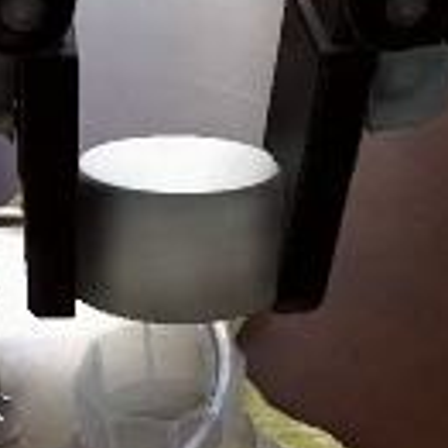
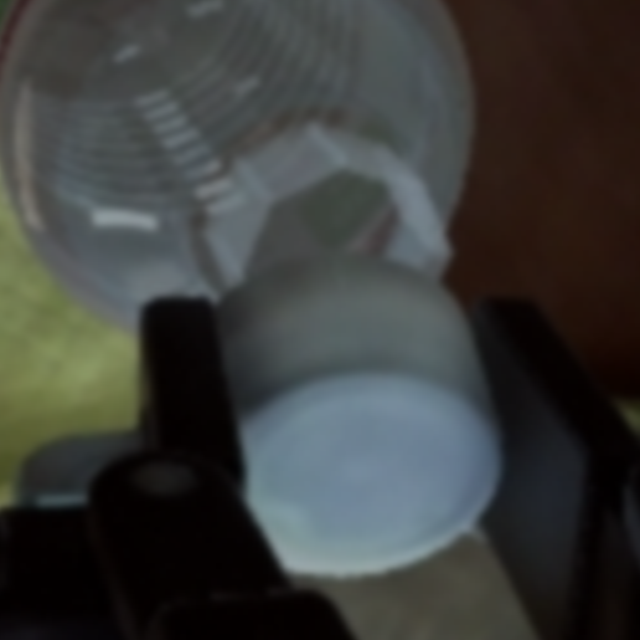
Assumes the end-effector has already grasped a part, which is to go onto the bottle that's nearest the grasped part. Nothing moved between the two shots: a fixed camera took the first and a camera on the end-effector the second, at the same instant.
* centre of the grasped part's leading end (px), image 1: (174, 284)
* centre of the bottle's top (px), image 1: (158, 369)
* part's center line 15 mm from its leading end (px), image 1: (179, 176)
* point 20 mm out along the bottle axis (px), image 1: (151, 249)
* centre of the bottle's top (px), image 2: (342, 263)
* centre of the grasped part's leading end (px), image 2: (327, 363)
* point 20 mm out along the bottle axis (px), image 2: (403, 341)
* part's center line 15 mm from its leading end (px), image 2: (350, 466)
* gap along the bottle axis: 0.008 m
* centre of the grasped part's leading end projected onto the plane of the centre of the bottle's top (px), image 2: (306, 331)
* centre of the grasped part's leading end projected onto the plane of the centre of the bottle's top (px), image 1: (176, 331)
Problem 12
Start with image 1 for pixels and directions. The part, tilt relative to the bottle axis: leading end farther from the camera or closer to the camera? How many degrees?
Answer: closer, 16 degrees
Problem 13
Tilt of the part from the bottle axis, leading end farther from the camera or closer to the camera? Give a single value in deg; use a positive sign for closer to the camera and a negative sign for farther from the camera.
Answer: 16
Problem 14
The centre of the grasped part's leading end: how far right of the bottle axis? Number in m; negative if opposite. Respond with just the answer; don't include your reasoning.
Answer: 0.003
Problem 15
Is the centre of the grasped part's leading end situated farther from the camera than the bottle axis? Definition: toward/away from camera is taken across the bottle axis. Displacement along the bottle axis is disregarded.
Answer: yes
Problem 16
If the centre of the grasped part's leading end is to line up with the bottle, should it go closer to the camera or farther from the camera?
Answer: closer
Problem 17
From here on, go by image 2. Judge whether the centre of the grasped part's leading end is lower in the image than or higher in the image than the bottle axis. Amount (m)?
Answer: lower, 0.008 m
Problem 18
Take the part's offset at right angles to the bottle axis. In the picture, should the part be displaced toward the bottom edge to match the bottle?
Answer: No
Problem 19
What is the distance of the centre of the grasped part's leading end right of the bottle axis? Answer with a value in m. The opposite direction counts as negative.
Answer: -0.004
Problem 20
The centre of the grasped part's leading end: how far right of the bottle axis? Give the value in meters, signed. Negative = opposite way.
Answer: -0.004
